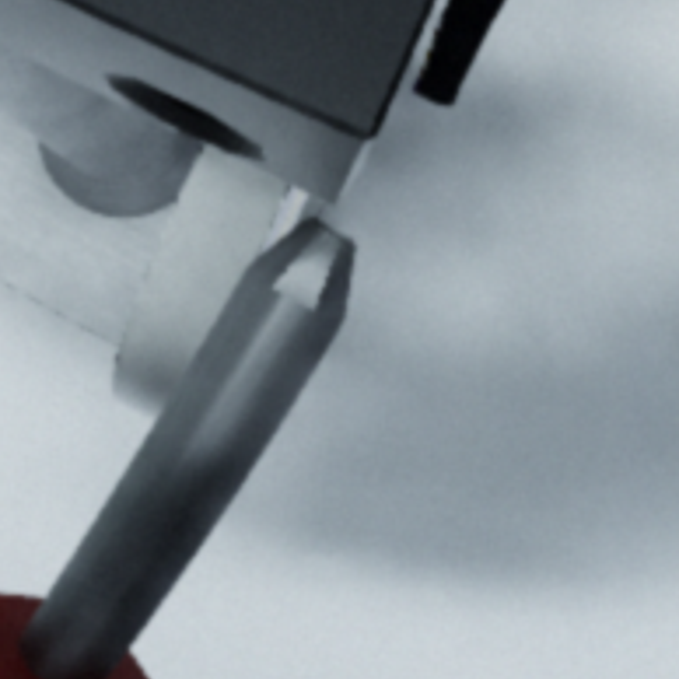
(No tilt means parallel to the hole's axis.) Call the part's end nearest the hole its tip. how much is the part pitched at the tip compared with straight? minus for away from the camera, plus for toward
+12°

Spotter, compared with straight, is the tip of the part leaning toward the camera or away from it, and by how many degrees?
Toward the camera, 12°

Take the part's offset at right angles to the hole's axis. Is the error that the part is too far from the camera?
Yes

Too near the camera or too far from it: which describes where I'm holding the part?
Too far from it.

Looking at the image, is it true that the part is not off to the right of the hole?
No

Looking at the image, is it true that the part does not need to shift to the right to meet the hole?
Yes

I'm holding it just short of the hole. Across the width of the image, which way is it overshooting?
To the right.

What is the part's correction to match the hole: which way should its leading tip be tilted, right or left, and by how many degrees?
Left, 3 degrees
